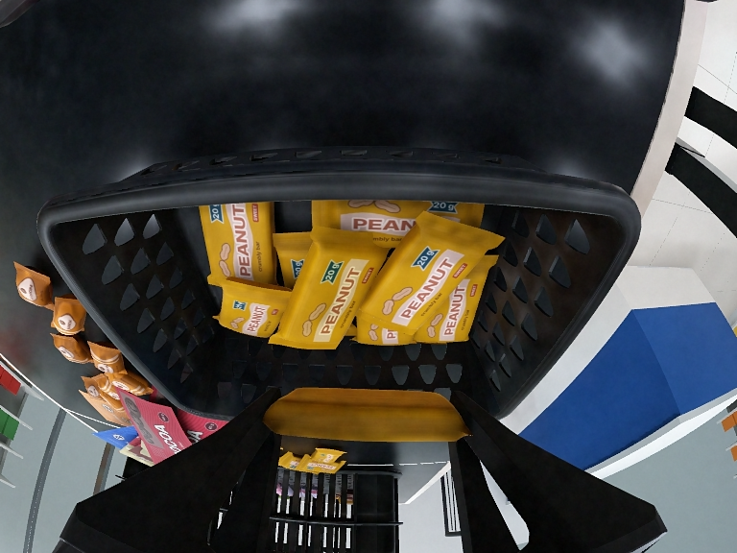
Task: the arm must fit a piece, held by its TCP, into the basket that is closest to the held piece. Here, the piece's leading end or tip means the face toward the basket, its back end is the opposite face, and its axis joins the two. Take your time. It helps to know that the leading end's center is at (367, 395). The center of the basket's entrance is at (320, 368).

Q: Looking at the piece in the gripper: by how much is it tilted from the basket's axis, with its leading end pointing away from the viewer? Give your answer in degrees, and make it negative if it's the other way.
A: -35
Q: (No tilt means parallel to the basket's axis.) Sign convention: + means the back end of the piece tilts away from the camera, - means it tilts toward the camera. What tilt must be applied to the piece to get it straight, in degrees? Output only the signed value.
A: -35
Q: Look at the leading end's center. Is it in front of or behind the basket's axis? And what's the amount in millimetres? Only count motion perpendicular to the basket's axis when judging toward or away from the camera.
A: 12.0 mm in front
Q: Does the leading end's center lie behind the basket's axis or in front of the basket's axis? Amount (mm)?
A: 12.0 mm in front
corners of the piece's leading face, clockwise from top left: (271, 399), (297, 383), (437, 388), (461, 405)
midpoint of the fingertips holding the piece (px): (366, 405)
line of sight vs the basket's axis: 61°
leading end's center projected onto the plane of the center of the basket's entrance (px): (367, 354)
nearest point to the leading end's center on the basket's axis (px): (316, 406)
